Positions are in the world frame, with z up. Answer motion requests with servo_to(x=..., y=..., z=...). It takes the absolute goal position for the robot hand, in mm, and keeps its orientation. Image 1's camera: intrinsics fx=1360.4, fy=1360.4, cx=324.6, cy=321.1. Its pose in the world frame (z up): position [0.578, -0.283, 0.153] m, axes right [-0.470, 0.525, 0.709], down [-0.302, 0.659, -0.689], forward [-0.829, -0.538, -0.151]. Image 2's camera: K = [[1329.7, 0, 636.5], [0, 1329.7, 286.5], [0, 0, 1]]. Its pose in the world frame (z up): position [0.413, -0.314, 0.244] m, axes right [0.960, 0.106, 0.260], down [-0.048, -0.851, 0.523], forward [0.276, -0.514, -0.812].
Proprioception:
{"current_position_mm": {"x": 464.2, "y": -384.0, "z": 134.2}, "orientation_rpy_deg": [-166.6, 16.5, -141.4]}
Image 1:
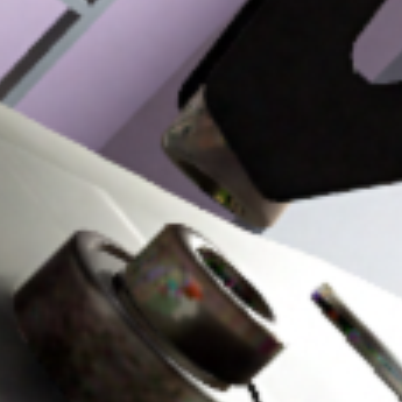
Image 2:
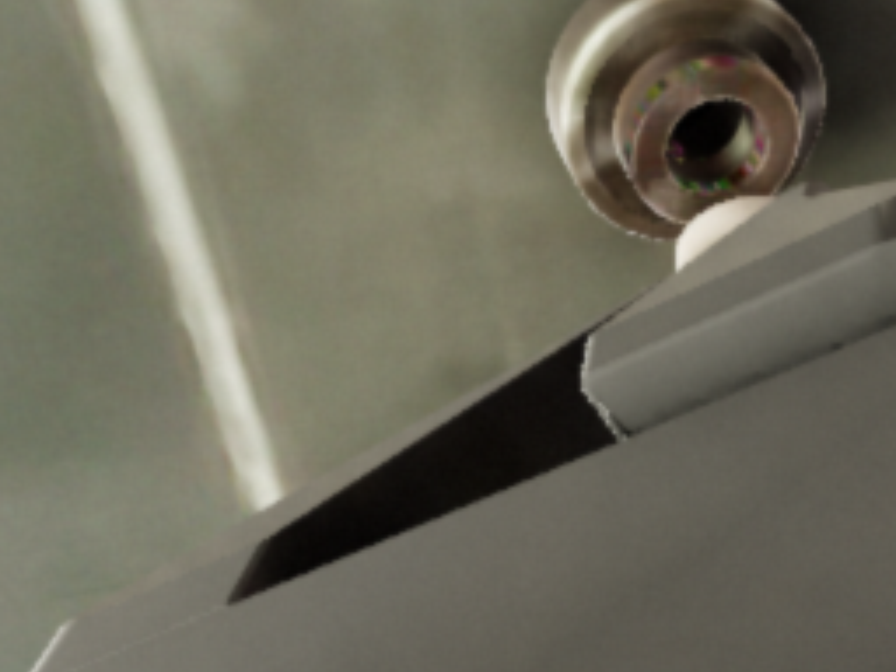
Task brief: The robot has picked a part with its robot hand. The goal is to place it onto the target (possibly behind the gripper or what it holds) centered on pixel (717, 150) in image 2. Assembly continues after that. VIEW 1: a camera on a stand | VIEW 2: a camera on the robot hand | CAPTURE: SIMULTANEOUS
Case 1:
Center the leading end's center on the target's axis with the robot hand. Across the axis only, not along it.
servo_to(x=461.0, y=-375.3, z=134.2)

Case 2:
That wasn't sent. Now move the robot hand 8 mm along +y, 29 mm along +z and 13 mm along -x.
servo_to(x=451.2, y=-376.0, z=163.2)
